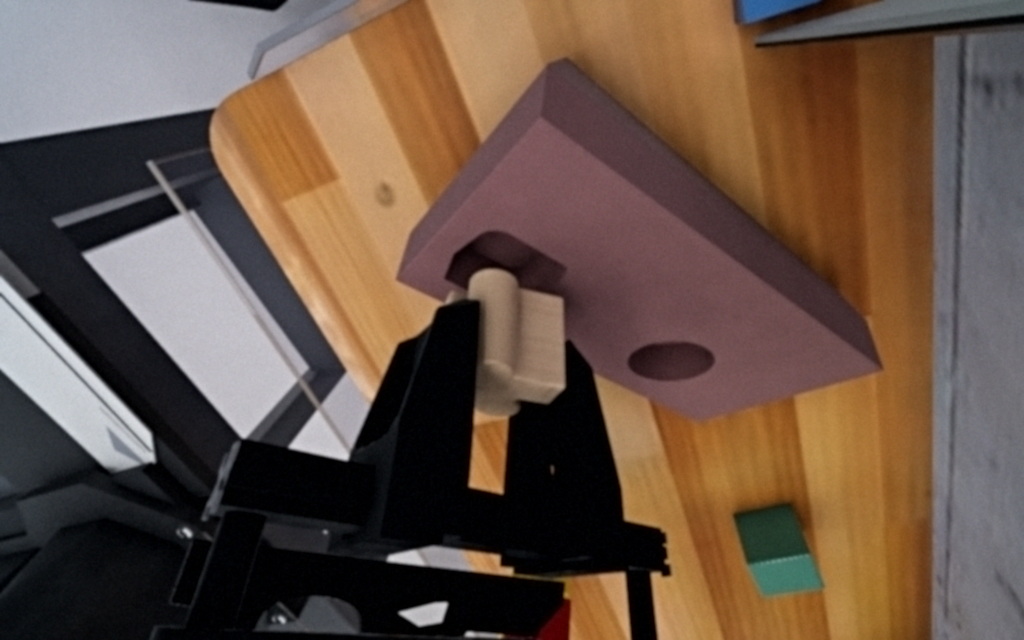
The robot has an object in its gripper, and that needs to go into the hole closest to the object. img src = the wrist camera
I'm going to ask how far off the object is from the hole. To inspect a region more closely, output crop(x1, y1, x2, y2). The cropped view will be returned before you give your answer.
crop(370, 200, 650, 480)
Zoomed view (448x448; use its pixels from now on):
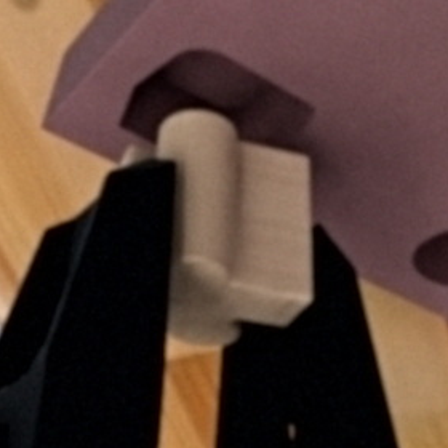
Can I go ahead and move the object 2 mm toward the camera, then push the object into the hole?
Not yet. Tilt the object's tail end 4° left, pivoting on its leading end. Then make that move, and slide it straight in.
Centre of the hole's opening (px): [213, 117]
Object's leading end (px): [207, 168]
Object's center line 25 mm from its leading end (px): [199, 303]
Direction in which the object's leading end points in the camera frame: [0.04, -0.84, 0.54]
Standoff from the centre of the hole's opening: 10 mm
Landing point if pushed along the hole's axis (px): [214, 123]
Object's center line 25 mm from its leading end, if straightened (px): [186, 302]
